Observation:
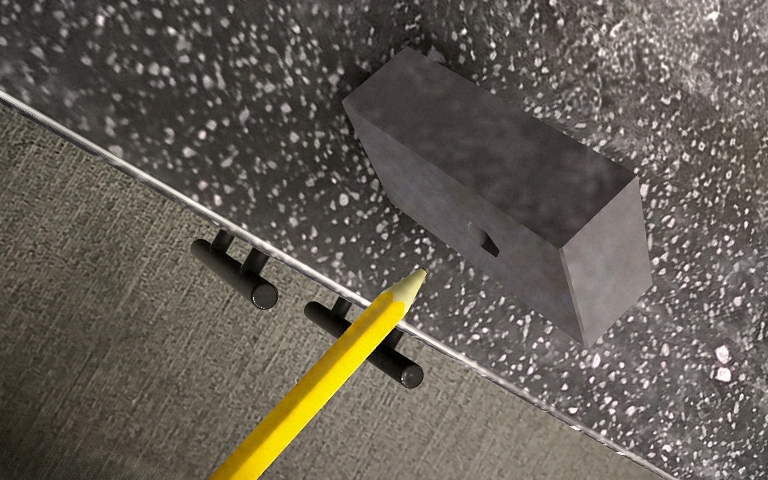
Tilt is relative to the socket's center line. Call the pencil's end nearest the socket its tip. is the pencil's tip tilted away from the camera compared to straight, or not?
yes
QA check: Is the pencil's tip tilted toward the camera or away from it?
The tip is tilted 9.6° away from the camera.
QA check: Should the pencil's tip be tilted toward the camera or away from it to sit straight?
The tip should be tilted 9.6° toward the camera.
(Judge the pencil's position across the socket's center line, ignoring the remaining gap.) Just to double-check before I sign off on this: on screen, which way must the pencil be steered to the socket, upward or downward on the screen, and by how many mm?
Downward, 3.9 mm
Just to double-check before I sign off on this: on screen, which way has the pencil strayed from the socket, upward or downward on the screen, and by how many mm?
Upward, 3.9 mm
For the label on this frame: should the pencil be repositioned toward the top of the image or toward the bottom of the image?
Bottom
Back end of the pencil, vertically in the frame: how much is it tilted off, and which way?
4.5°, down
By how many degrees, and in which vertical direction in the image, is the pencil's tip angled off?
4.5° up
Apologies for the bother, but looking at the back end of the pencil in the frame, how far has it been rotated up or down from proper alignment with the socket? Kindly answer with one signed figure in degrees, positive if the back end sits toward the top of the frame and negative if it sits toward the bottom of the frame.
-4.5°
